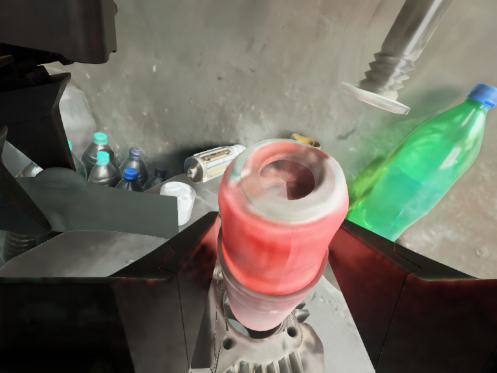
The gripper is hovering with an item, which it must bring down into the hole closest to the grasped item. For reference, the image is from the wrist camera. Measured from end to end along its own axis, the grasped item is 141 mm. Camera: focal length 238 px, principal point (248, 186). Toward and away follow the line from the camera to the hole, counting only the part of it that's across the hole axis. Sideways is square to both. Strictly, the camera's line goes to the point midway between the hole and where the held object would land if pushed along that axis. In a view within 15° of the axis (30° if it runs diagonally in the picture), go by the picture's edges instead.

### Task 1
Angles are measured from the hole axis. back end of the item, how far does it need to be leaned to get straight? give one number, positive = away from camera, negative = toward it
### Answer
+25°
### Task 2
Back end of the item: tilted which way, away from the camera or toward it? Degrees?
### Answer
Toward the camera, 25°
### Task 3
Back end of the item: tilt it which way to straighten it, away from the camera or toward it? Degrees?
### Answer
Away from the camera, 25°
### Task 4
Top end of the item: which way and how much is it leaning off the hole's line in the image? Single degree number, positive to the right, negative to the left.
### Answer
-4°
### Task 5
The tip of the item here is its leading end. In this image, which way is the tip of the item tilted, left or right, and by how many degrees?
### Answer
Right, 4 degrees
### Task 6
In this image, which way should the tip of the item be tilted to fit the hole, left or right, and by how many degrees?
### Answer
Left, 4 degrees
